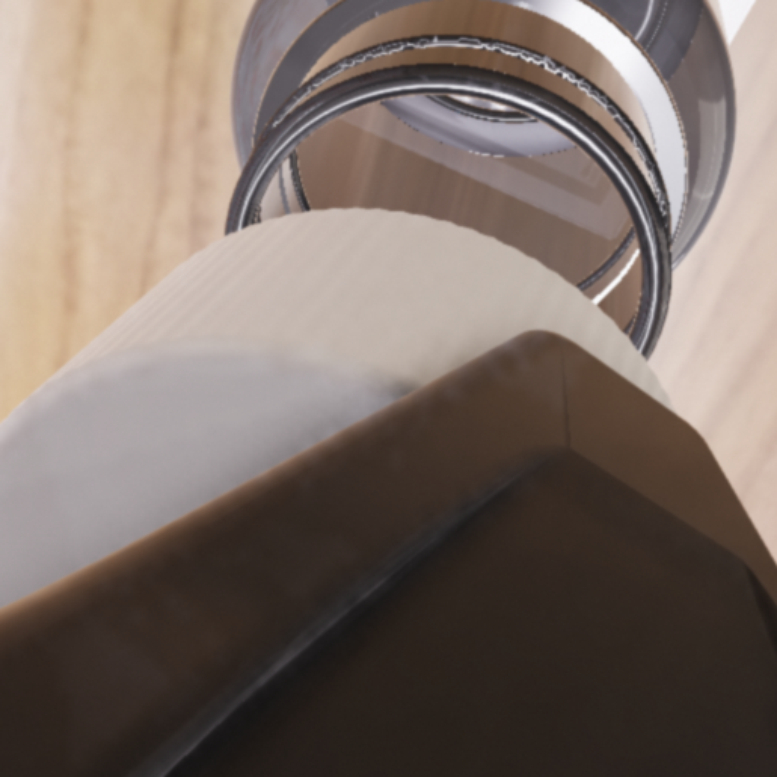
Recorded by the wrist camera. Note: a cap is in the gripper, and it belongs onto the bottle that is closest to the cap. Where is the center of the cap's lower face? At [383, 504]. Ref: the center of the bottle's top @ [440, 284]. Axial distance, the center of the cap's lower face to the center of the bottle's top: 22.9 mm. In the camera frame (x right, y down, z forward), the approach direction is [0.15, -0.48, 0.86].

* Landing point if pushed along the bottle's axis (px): [429, 311]
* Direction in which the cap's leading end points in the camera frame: [0.28, -0.36, 0.89]

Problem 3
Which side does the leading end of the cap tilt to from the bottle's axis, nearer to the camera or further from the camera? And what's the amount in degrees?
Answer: 6° further

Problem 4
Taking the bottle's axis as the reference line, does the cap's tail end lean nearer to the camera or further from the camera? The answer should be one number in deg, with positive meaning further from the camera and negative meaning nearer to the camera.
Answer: -6
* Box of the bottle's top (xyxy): [220, 68, 672, 467]

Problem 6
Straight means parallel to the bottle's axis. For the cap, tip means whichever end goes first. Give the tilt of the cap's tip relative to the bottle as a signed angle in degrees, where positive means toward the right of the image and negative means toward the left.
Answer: +9°
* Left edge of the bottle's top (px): [219, 231]

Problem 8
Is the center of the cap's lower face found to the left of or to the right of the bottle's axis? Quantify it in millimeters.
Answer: 0.3 mm left
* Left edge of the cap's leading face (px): [100, 408]

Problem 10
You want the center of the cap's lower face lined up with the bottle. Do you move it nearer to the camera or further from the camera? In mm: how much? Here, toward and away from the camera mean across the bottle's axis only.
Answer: 2.5 mm nearer

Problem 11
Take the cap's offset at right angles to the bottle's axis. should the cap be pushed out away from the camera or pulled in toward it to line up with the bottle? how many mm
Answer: pulled in toward the camera, 2.5 mm
